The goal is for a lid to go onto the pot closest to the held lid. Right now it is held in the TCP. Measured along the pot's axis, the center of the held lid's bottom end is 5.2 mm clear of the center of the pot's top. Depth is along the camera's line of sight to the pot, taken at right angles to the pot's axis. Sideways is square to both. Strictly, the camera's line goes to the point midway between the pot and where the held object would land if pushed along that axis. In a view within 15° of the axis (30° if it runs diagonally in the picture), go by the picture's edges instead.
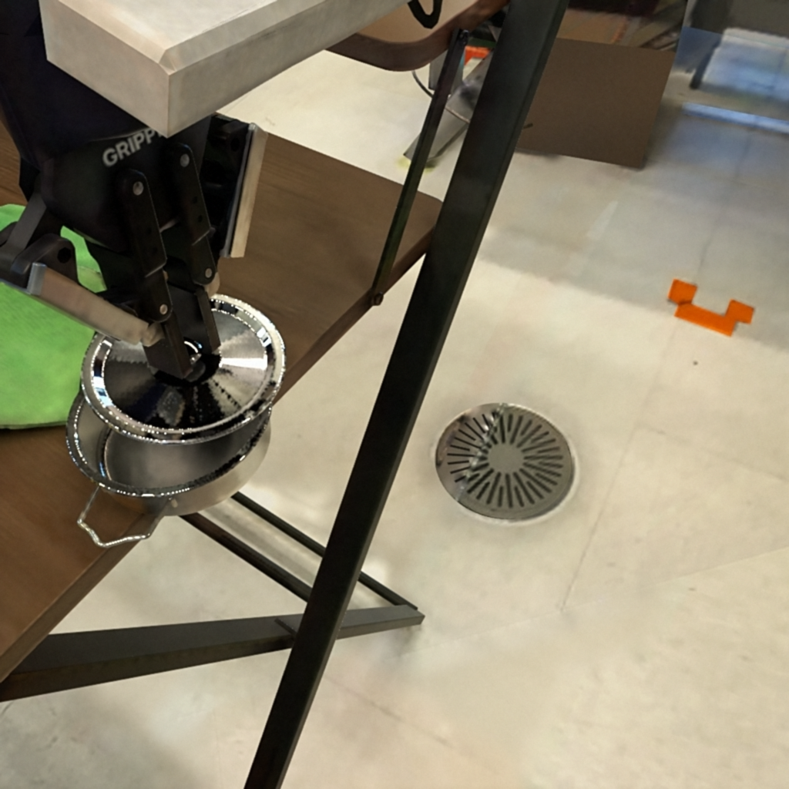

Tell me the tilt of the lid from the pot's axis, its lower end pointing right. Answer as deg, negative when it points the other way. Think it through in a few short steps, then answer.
Lower end at (186, 365)
10 mm back along its center line: (183, 352)
If it were straight, that would be at (181, 351)
The difference has a component of 2.0 px right
At about 2.11 px/mm, that's 2.0 / 2.11 = 0.9 mm
Its top leans asin(0.9 / 10) = 5° that way, so its lower end points left
Answer: -5

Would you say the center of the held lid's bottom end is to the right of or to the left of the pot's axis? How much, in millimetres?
Right, 14.8 mm

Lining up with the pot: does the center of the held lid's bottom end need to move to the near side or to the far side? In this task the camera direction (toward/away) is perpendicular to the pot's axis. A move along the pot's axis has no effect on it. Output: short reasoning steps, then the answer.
Lower end at (186, 365), pot at (170, 407)
Gap along the axis ≈ 5.2 mm
Pushed straight on, it lands at (189, 372)
Its miss has a component of 26.5 px to the far side
Scale that way ≈ 1.5 px/mm
Offset = 26.5 / 1.5 = 17.7 mm
Answer: Near side
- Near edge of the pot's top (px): (201, 485)
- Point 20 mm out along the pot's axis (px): (158, 381)
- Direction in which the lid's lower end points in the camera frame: [-0.08, 0.61, 0.78]
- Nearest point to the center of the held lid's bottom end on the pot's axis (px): (167, 400)
